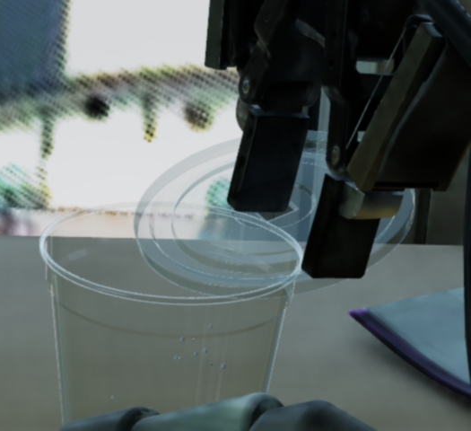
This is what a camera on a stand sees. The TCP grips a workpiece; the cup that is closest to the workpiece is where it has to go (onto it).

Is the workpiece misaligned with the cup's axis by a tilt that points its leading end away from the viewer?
Yes
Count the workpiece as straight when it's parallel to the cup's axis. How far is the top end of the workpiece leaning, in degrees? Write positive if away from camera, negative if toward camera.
-12.9°
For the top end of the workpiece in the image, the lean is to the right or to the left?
left
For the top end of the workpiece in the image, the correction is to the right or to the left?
right
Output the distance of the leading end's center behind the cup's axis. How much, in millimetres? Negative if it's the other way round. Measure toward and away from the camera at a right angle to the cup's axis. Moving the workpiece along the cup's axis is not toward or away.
-9.5
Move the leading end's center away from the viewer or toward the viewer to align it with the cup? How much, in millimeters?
Away, 9.5 mm
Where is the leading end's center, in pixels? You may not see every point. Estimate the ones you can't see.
x=274, y=216
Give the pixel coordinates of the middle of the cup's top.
x=172, y=247
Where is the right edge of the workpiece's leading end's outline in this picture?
x=415, y=204
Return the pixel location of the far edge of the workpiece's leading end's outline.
x=271, y=143
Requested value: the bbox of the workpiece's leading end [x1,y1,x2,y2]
[136, 142, 414, 299]
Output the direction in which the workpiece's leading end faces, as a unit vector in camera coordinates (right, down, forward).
[0.14, 0.83, 0.54]
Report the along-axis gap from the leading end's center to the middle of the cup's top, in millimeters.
18.0 mm
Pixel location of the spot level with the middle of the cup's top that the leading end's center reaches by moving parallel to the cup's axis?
x=271, y=264
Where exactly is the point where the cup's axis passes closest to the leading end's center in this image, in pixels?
x=175, y=200
